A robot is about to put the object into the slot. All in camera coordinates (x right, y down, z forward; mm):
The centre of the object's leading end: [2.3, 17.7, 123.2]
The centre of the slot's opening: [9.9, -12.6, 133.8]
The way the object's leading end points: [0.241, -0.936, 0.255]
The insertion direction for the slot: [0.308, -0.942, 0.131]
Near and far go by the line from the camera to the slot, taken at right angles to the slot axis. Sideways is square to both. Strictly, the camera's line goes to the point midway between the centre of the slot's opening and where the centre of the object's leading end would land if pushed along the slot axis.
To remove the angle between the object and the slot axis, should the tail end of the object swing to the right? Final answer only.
No
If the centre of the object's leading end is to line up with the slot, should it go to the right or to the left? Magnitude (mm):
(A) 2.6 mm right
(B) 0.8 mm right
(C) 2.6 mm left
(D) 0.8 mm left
C
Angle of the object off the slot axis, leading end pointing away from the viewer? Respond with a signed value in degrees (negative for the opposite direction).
+7
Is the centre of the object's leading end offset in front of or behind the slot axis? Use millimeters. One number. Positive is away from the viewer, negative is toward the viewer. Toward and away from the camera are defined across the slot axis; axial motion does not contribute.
-6.2
